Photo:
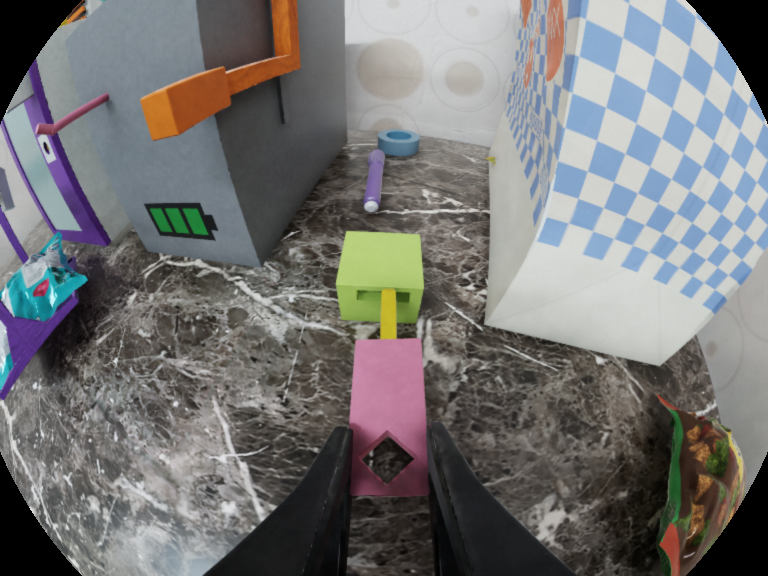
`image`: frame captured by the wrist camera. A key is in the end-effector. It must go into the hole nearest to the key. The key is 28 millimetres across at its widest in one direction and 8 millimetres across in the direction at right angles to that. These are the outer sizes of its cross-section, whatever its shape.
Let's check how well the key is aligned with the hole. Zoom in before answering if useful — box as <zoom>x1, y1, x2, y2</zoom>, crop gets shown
<zoom>200, 190, 540, 530</zoom>
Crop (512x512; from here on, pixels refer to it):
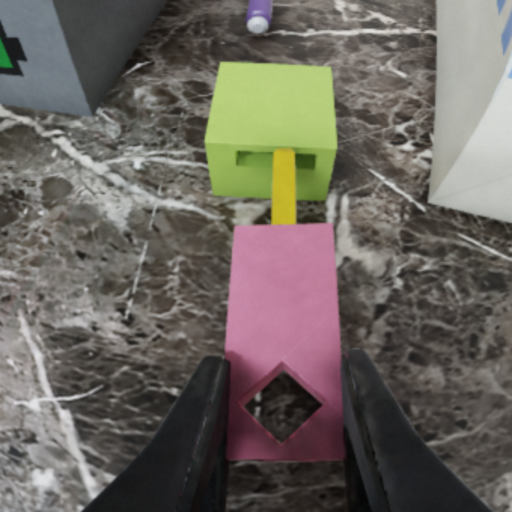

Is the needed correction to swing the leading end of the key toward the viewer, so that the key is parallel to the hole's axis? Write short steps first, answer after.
Leading end at [284, 152]
50 mm back along its center line: [283, 290]
If it were straight, that would be at [279, 294]
The difference has a component of 3.7 px toward the viewer
At about 1.3 px/mm, that's 3.7 / 1.3 = 2.8 mm
Its back end leans asin(2.8 / 50) = 3° that way, so its leading end points away from the viewer
So: yes

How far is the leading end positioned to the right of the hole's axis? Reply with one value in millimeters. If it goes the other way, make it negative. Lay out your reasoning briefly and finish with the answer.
Leading end at [284, 152], hole at [275, 160]
Gap along the axis ≈ 3.5 mm
Pushed straight in, it lands at [284, 144]
Its miss has a component of 8.1 px to the right
Scale that way ≈ 2.87 px/mm
Offset = 8.1 / 2.87 = 2.8 mm
So: 2.8

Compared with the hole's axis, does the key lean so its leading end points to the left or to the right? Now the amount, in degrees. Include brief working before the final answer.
Leading end at [284, 152]
50 mm back along its center line: [283, 290]
If it were straight, that would be at [279, 294]
The difference has a component of 4.2 px to the right
At about 3.72 px/mm, that's 4.2 / 3.72 = 1.1 mm
Its back end leans asin(1.1 / 50) = 1° that way, so its leading end points to the left
So: left, 1°

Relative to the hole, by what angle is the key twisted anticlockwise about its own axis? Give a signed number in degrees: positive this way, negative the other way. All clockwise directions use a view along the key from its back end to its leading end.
5

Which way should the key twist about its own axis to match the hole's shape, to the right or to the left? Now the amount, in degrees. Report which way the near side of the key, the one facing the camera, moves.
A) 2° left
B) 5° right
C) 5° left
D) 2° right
B

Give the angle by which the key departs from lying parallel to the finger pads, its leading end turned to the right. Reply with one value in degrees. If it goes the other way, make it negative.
1

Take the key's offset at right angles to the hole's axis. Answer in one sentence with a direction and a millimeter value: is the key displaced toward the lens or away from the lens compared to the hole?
It is displaced 8.8 mm toward the lens.

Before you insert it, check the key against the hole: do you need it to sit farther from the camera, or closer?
Farther

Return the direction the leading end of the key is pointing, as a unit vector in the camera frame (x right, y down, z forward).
[0.01, -0.73, 0.69]

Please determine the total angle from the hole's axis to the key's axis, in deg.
4°
